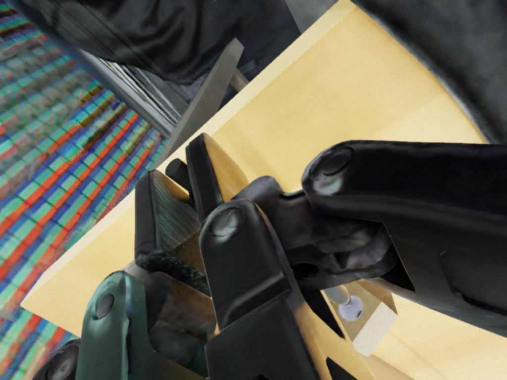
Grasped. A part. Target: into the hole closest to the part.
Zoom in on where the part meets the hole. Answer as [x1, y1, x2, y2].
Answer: [310, 260, 410, 360]
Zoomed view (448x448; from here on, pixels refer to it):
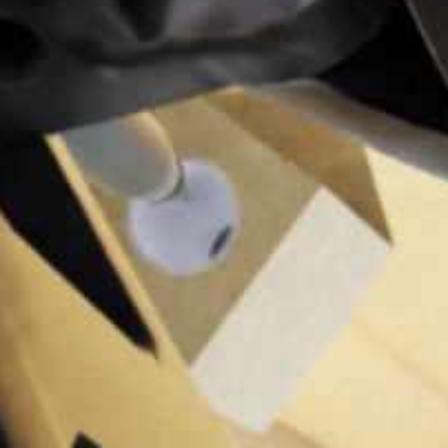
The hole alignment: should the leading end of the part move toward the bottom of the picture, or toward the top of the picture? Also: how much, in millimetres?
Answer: 1.1 mm up
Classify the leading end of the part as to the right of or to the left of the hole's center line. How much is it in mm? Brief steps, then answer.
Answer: Leading end at [185, 197], hole at [180, 213]
Gap along the axis ≈ 9.9 mm
Pushed straight in, it lands at [212, 217]
Its miss has a component of 31.1 px to the right
Scale that way ≈ 7.52 px/mm
Offset = 31.1 / 7.52 = 4.1 mm
Final answer: 4.1 mm right
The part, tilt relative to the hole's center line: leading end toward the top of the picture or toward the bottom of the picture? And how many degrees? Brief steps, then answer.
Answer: Leading end at [185, 197]
20 mm back along its center line: [122, 149]
If it were straight, that would be at [123, 151]
The difference has a component of 2.6 px toward the top of the picture
At about 8.55 px/mm, that's 2.6 / 8.55 = 0.3 mm
Its back end leans asin(0.3 / 20) = 1° that way, so its leading end points toward the bottom of the picture
Final answer: 1° down
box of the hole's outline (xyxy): [130, 160, 233, 268]
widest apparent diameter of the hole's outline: 108 px
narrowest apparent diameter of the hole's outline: 103 px
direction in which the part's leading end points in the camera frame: [0.56, 0.50, 0.66]
